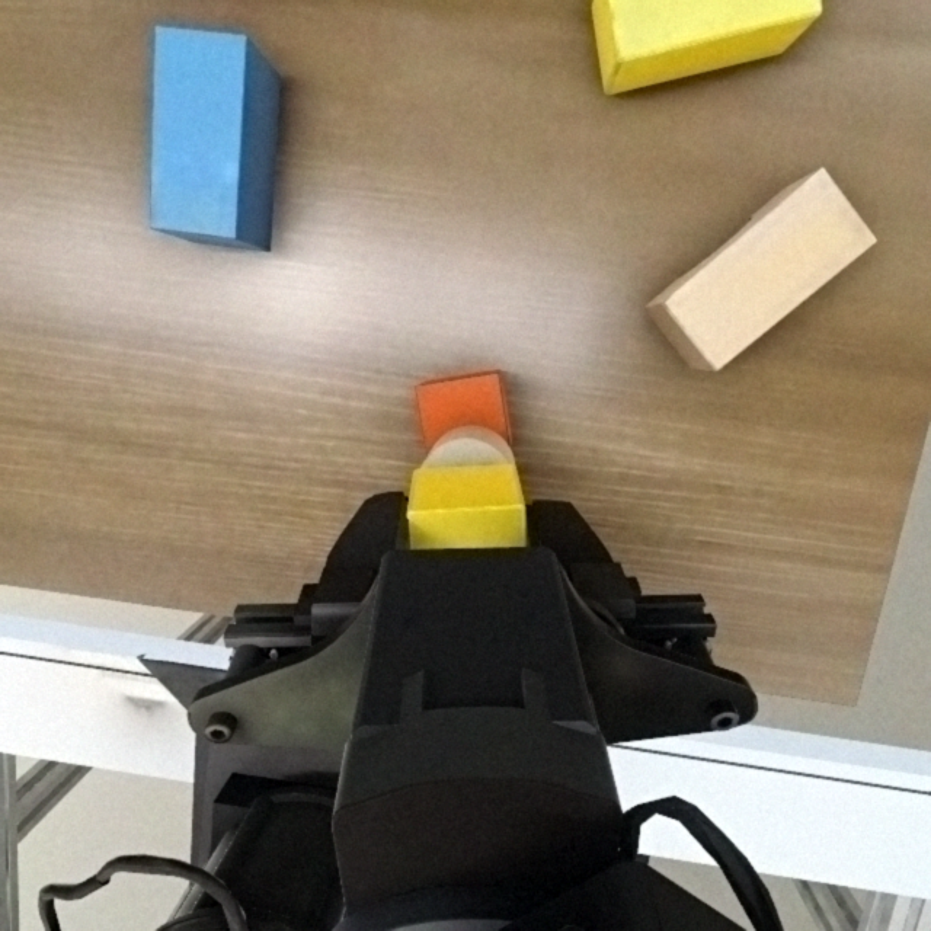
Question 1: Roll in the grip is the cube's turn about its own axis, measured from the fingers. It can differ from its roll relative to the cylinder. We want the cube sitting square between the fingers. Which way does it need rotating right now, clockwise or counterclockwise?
It needs rotating clockwise, by 2°.

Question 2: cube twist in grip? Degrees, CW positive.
-2°

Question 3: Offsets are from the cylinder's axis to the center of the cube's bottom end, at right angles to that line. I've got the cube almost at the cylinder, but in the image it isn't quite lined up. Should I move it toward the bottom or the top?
top

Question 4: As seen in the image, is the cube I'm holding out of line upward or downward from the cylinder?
downward

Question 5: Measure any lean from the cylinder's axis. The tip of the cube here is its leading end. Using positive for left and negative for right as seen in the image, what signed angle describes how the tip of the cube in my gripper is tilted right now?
4°

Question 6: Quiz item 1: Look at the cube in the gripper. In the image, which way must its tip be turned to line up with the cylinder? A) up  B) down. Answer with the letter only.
B

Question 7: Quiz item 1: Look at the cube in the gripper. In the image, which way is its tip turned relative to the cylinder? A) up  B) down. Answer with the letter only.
A
